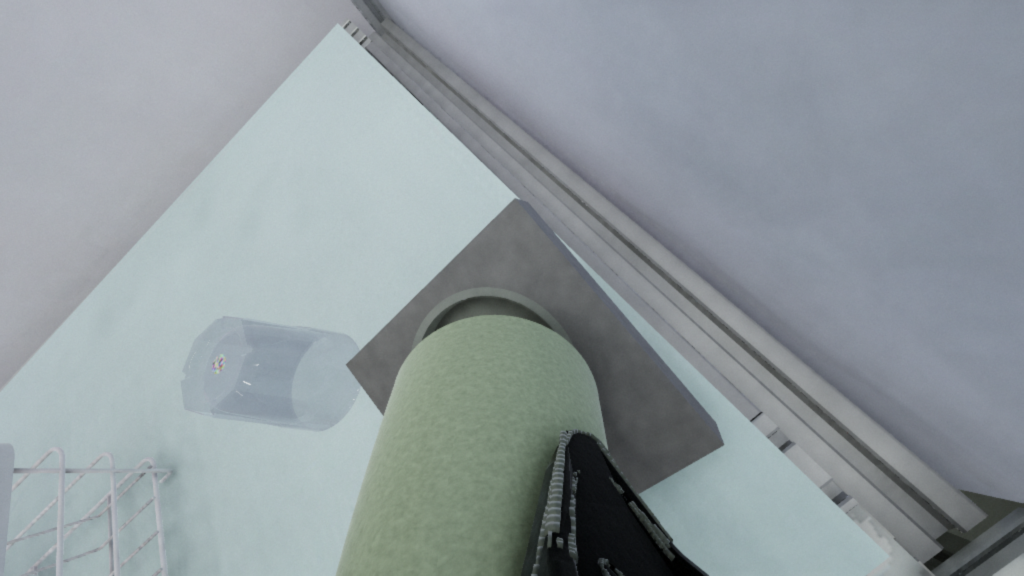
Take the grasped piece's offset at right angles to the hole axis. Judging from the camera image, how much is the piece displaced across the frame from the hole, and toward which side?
16 mm toward the right
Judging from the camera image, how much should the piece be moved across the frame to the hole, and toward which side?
16 mm toward the left
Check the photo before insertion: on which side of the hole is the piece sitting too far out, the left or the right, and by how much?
The right, 16 mm
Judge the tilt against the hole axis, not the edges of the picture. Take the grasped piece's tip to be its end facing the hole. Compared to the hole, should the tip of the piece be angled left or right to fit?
Right.
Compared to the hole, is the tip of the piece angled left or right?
Left.
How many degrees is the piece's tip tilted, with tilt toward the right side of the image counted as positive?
-18°
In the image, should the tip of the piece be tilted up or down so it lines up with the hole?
down
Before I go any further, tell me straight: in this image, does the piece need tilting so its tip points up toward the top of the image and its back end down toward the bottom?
No
